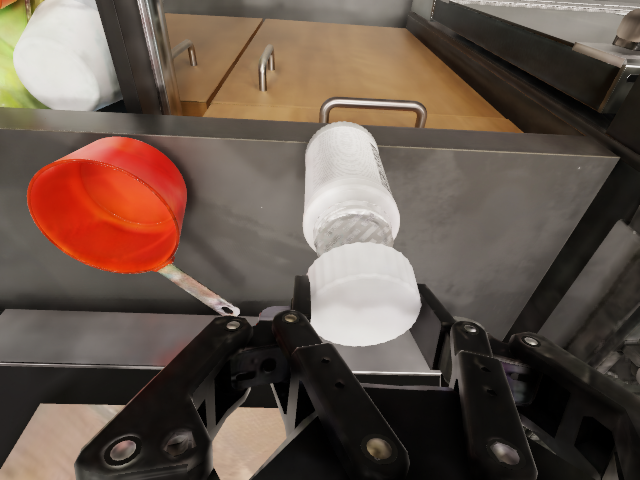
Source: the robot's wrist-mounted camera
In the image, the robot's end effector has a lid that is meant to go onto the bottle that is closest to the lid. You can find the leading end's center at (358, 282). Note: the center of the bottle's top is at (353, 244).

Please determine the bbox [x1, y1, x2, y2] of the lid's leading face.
[304, 241, 413, 315]
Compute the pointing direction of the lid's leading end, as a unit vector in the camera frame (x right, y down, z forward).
[-0.02, -0.66, 0.75]
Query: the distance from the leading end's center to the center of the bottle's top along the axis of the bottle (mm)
22.0 mm
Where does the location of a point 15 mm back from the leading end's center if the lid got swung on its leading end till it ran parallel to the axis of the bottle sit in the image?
(362, 307)
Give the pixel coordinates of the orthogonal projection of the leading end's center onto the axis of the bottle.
(357, 274)
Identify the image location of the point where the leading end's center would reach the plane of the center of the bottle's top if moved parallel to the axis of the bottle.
(354, 251)
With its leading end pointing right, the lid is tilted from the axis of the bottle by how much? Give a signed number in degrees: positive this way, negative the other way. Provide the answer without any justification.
0
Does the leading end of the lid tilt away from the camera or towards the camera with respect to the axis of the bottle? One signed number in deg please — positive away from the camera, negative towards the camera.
-1
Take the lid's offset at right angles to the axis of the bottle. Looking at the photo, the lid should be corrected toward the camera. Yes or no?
Yes
